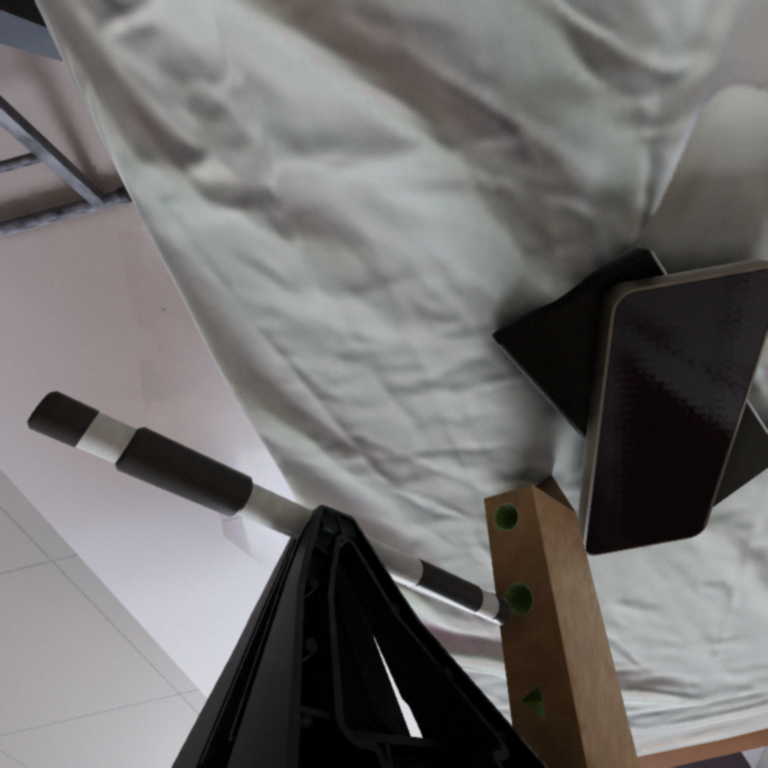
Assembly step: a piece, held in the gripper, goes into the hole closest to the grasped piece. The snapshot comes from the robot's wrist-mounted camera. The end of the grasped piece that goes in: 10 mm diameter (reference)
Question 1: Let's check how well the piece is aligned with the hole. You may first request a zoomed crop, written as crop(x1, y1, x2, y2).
crop(440, 550, 560, 670)
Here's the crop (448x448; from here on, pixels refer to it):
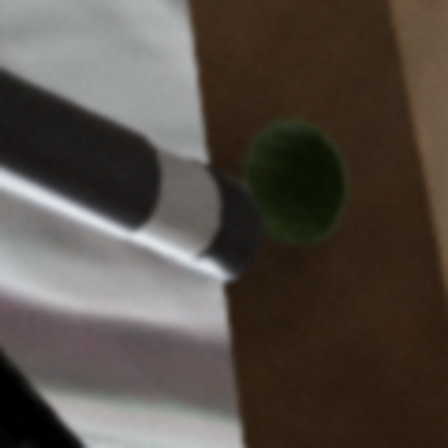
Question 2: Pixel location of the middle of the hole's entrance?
(294, 181)
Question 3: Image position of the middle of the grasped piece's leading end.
(229, 230)
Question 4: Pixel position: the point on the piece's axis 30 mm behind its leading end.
(29, 141)
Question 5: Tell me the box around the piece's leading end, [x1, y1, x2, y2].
[190, 179, 270, 283]
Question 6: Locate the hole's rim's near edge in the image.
(344, 195)
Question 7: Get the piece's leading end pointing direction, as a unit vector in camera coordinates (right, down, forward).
[0.75, 0.51, 0.43]
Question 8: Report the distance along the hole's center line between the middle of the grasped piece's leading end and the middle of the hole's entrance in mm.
11.4 mm
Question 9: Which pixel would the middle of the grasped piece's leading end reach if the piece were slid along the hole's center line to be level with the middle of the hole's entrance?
(285, 245)
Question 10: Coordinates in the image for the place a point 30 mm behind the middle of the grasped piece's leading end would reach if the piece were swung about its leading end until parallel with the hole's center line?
(59, 186)
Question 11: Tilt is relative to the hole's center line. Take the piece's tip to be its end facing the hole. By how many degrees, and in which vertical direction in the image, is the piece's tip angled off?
5.5° down
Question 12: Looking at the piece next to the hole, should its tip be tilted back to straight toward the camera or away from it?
Its tip should be tilted back away from the camera.
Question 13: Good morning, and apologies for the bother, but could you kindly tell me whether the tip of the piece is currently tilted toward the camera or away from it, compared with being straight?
Toward
